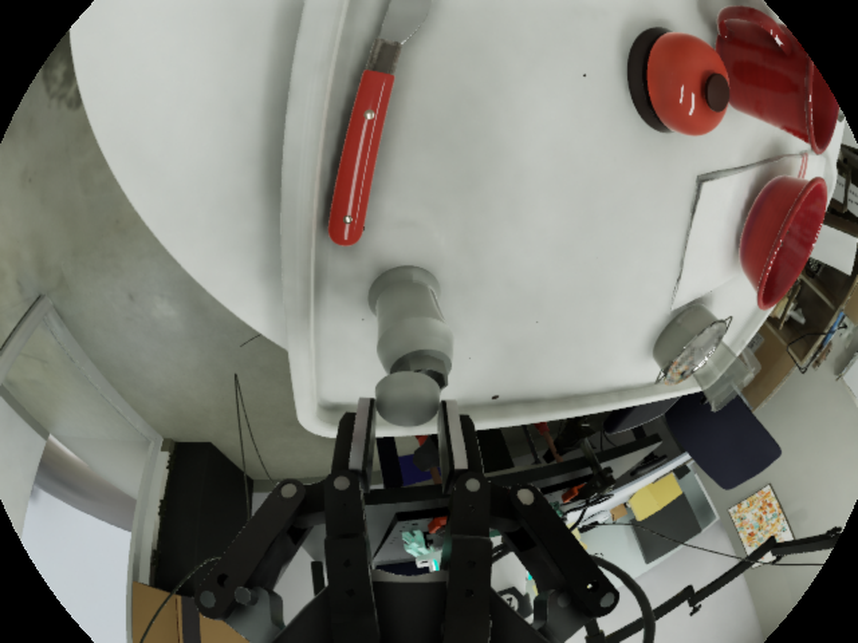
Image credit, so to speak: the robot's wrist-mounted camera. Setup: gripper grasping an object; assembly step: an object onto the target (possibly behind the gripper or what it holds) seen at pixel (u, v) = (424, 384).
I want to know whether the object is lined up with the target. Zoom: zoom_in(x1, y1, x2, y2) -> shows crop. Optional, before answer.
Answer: zoom_in(330, 330, 470, 470)
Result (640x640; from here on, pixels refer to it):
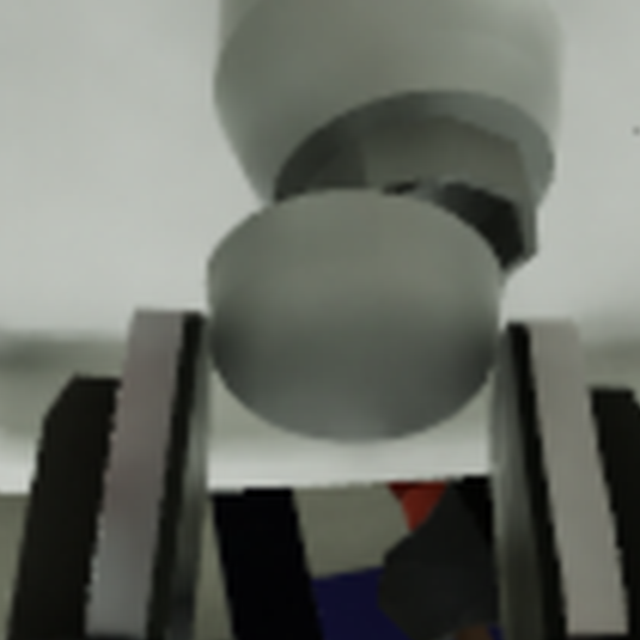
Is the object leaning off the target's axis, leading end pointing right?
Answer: Yes
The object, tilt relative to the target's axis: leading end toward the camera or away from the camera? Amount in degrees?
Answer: Away, 6°
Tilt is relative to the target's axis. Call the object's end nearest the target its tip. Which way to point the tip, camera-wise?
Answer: Toward the camera.
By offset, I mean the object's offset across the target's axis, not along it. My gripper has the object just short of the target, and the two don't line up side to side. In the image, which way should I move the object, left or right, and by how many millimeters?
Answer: Right, 8 mm
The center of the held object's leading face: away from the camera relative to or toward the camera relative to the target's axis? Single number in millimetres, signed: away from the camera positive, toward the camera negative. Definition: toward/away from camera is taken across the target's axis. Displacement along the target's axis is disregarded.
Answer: 1
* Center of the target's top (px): (429, 248)
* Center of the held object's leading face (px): (354, 293)
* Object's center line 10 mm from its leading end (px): (353, 373)
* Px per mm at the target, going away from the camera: 5.9
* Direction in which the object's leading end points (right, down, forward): [-0.04, -0.60, 0.80]
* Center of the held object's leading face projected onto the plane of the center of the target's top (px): (349, 268)
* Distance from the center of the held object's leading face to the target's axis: 8 mm
